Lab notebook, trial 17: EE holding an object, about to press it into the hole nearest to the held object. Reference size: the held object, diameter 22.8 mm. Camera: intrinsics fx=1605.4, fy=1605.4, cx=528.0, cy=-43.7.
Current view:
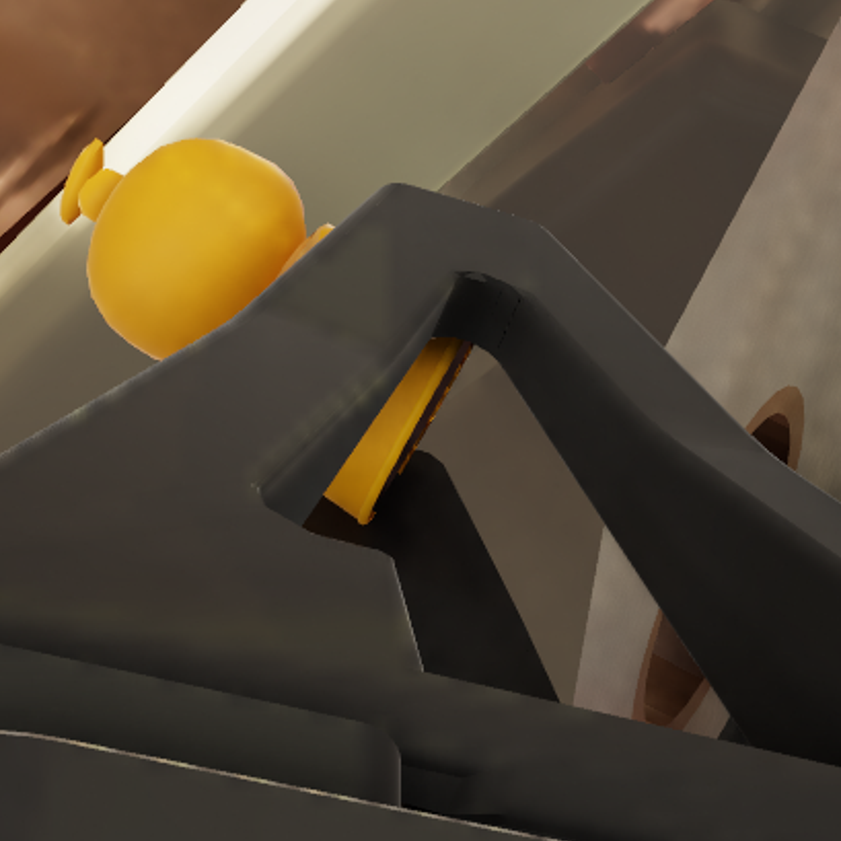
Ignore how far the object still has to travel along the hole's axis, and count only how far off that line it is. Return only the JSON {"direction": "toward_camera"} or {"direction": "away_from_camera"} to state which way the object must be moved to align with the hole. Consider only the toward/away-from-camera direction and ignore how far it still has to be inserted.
{"direction": "toward_camera"}
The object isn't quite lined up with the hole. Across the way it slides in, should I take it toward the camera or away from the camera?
toward
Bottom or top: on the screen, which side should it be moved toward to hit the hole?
bottom
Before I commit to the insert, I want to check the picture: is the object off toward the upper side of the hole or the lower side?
It's off toward the upper side in the picture.
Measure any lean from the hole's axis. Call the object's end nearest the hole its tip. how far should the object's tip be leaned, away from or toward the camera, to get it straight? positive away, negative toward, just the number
+4.0°
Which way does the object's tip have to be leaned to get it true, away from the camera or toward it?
Away
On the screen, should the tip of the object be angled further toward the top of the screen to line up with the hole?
Yes
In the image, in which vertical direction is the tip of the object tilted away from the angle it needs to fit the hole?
Down
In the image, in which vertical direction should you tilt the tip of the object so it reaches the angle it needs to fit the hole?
Up
